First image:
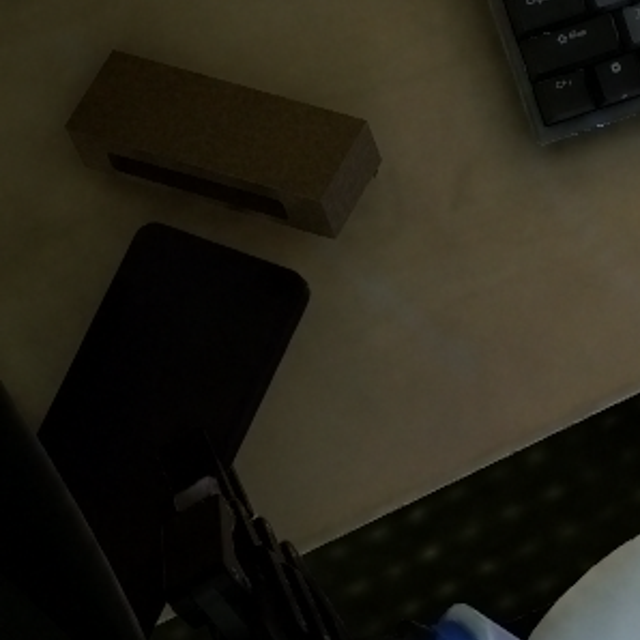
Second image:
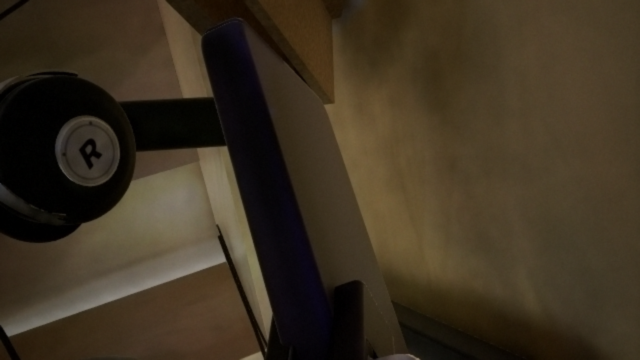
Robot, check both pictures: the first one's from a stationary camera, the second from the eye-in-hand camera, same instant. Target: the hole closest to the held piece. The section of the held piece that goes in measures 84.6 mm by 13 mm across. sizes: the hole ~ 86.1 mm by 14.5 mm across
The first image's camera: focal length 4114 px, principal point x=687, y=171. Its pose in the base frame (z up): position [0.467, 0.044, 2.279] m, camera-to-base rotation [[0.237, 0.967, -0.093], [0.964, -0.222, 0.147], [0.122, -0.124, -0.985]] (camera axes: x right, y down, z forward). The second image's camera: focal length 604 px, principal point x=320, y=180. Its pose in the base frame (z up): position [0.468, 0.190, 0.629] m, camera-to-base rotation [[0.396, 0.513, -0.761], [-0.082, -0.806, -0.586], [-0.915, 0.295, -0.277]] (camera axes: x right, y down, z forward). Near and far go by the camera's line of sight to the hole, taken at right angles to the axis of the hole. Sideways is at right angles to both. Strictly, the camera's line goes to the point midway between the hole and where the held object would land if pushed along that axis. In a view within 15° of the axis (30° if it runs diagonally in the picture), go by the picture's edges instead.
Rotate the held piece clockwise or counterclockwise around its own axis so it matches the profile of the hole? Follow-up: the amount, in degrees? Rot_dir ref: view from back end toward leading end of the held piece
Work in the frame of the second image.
1 degree clockwise

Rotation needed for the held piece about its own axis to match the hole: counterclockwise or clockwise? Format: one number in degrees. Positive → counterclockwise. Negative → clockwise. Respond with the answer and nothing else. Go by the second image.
-1

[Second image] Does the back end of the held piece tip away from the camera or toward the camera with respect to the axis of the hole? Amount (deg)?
3 degrees toward

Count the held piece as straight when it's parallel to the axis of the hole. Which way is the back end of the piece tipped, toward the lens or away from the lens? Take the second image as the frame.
Toward the lens

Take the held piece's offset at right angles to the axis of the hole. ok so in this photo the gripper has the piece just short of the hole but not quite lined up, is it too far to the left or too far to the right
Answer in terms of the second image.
too far to the right

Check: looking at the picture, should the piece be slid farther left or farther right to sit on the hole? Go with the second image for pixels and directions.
Farther left

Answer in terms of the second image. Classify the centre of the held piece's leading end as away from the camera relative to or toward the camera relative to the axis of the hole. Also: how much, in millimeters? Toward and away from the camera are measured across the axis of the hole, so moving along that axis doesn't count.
25 mm toward

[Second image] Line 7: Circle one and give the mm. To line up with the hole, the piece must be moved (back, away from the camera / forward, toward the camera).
Back, away from the camera, 25 mm

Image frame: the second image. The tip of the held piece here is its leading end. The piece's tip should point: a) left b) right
b
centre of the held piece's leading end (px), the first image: x=229, y=248
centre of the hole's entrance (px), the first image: x=196, y=185
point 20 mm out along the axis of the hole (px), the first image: x=173, y=222
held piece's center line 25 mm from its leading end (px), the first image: x=203, y=302
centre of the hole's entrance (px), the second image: x=262, y=51
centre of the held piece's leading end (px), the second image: x=270, y=68
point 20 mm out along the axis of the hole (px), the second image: x=262, y=102
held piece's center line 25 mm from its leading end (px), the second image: x=292, y=138
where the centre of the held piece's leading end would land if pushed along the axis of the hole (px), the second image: x=270, y=17
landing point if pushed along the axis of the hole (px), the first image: x=249, y=214
